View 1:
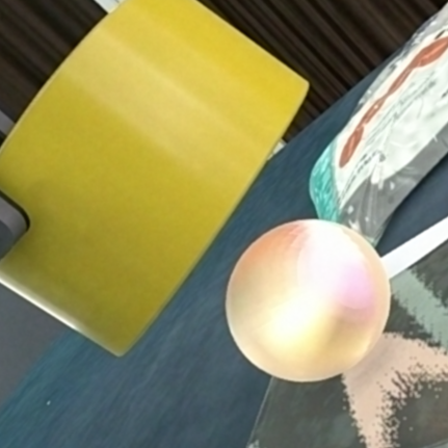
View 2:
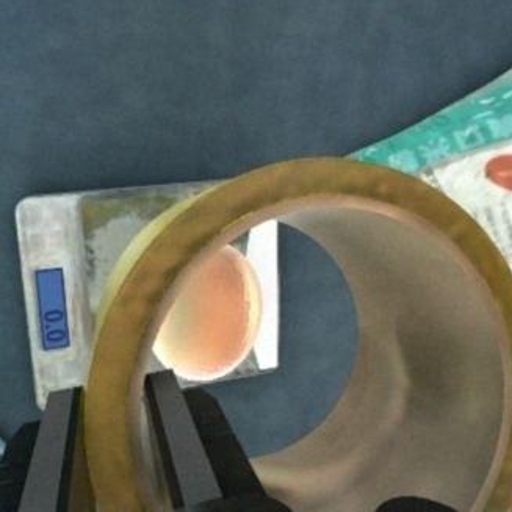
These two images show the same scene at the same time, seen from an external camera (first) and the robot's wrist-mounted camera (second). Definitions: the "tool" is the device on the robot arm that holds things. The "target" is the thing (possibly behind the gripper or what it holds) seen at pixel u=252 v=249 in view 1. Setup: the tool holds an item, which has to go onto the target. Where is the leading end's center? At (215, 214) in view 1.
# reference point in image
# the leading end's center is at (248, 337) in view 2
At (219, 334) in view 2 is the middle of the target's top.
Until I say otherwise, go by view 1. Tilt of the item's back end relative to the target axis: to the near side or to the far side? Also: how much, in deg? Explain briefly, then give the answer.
If it were straight, the item would be seen about 81° from end-on
It's seen about 87° from end-on
Its back end leans 87 - 81 = 6° to the far side, so its leading end points to the near side
Answer: 6° to the far side

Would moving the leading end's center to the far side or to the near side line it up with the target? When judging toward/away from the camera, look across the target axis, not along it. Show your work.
View 1: leading end at (215, 214), target at (252, 249)
View 2: leading end at (248, 337), target at (219, 334)
Let g be the gap along the axis, d the offset away from view 1's camera, and s the offset downward in view 1
s ≈ -0.3 mm
In view 1 it looks 16.2 mm out along the axis: 0.97 g + 0.23 d = 16.2
In view 2 it looks 7.2 mm across the axis (right is positive): 0.99 d - 0.16 s = 7.2
Solving: g = 15.0 mm, d = 7.2 mm
Answer: Near side

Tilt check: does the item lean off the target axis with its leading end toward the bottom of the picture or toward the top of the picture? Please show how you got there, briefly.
Leading end at (215, 214)
50 mm back along its center line: (81, 123)
If it were straight, that would be at (94, 104)
The difference has a component of 22.1 px toward the bottom of the picture
At about 3.31 px/mm, that's 22.1 / 3.31 = 6.7 mm
Its back end leans asin(6.7 / 50) = 8° that way, so its leading end points toward the top of the picture
Answer: Up
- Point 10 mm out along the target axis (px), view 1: (229, 228)
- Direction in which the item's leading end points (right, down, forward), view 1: [0.81, 0.57, 0.13]
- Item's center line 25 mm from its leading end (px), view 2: (280, 361)
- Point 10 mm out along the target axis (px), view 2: (228, 346)
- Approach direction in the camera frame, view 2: [-0.20, -0.15, 0.97]
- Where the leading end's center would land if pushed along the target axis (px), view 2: (233, 320)
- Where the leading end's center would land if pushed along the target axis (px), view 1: (249, 245)
